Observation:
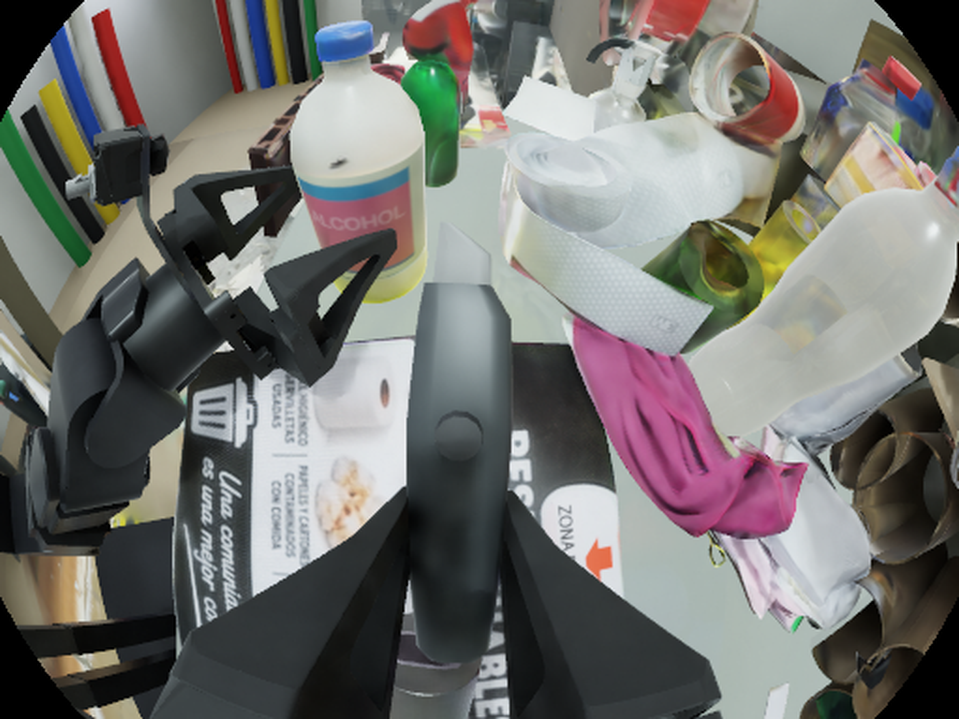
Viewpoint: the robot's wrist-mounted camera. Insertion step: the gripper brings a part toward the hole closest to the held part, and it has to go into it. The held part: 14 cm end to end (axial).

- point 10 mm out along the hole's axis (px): (426, 635)
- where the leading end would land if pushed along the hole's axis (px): (449, 672)

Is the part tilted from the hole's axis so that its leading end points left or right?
right
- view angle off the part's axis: 39°

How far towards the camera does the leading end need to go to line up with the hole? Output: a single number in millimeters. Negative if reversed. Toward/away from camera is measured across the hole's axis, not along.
-10.4

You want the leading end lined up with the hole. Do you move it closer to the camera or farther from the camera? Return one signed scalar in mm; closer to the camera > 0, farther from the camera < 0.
-10.4
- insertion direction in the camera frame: [-0.13, 0.99, 0.10]

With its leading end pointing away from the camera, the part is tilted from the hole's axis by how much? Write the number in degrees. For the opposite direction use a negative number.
0
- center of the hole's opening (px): (424, 649)
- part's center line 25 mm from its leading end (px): (454, 608)
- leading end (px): (452, 653)
